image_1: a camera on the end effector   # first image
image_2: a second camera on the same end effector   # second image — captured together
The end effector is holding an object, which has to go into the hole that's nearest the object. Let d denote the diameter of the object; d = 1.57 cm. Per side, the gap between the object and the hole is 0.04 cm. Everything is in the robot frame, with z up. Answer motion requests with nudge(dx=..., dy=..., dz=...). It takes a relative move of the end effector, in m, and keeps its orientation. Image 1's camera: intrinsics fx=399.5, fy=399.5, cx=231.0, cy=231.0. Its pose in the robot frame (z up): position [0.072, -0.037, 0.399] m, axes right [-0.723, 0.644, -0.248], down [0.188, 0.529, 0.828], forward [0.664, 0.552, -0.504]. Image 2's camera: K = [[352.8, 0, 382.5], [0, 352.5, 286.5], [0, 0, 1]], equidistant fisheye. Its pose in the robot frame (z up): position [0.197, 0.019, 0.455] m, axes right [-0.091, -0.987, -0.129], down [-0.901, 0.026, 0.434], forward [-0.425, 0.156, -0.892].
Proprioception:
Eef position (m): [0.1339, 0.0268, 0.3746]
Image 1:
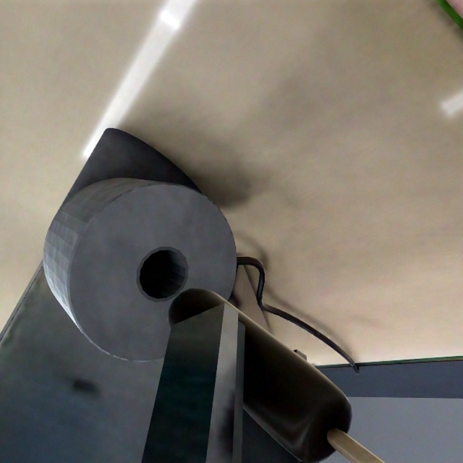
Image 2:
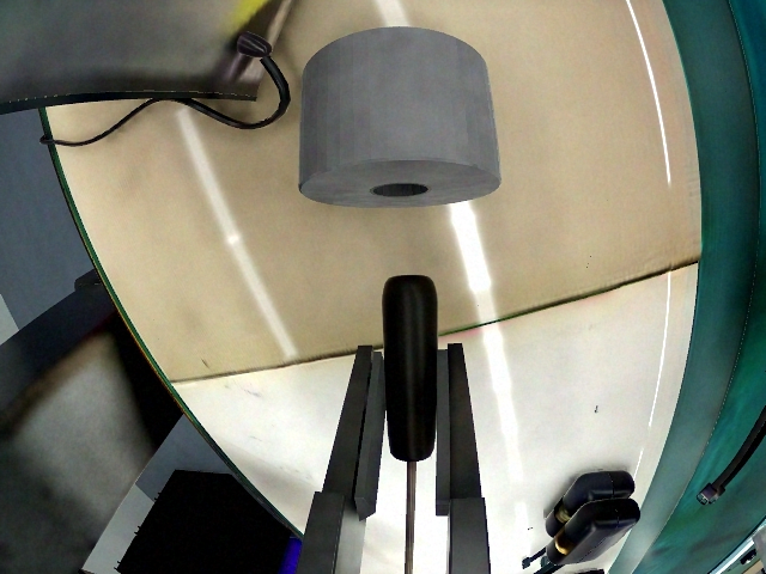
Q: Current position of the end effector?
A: [0.1339, 0.0268, 0.3746]
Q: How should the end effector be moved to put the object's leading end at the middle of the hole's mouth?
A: nudge(dx=0.0216, dy=0.0020, dz=-0.0148)
